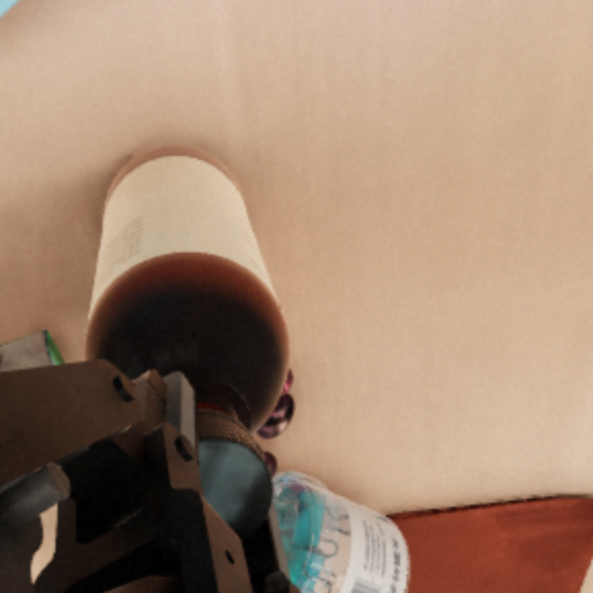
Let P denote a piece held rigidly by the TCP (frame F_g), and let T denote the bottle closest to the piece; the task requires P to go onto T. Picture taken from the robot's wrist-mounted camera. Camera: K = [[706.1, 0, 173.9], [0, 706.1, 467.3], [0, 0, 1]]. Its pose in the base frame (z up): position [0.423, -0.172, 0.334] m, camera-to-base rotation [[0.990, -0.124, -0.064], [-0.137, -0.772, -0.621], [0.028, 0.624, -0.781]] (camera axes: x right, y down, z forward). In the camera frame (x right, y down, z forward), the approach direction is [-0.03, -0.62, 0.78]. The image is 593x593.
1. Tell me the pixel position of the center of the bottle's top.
(193, 426)
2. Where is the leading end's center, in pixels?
(196, 467)
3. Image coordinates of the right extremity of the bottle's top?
(251, 421)
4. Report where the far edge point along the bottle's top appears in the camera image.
(196, 471)
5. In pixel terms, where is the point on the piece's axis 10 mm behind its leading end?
(203, 485)
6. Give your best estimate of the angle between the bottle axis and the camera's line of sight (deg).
35
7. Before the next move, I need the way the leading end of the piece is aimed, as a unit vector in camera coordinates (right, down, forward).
[-0.13, -0.42, 0.90]
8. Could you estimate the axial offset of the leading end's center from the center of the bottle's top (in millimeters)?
25
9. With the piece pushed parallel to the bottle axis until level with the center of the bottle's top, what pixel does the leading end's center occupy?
(192, 410)
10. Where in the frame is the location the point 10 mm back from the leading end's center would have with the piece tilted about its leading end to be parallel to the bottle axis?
(199, 493)
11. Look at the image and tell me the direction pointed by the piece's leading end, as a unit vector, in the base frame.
[-0.14, -0.21, -0.97]
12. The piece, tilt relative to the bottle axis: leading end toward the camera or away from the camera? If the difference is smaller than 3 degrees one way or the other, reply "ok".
Away
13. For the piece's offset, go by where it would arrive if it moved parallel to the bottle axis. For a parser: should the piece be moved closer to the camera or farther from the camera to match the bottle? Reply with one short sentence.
It should be moved farther from the camera.
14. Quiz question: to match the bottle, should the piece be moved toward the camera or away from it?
Away from it
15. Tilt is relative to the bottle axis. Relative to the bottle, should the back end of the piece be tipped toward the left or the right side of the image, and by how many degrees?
Toward the left side, 7 degrees
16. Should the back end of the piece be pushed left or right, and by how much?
Left, 7°
